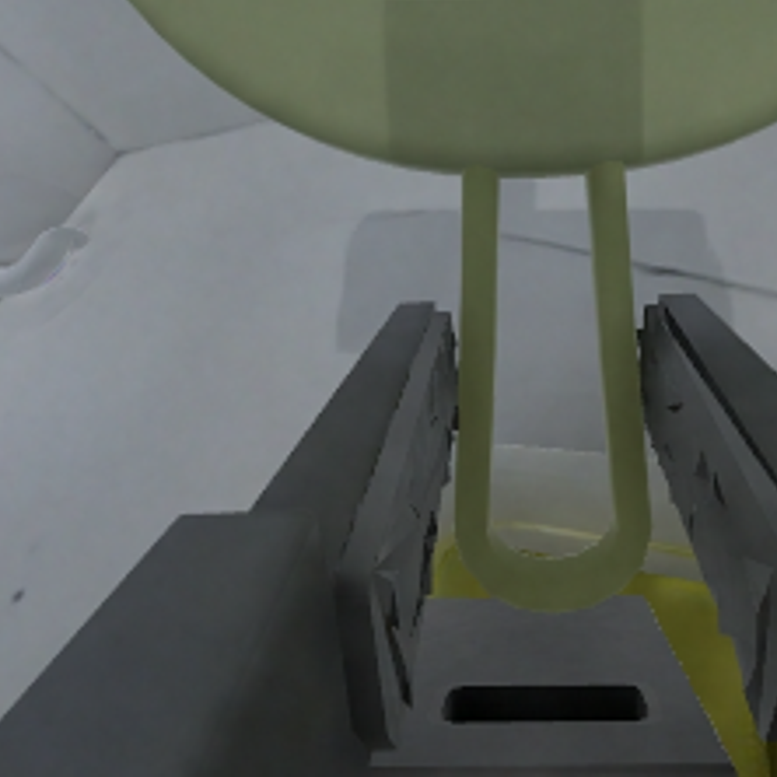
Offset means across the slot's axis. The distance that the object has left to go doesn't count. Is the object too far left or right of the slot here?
right
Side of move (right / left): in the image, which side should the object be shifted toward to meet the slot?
Left
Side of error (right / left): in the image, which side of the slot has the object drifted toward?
Right
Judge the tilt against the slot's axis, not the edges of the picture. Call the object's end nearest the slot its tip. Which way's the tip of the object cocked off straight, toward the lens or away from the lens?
Away
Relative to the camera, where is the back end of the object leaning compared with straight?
Toward the camera
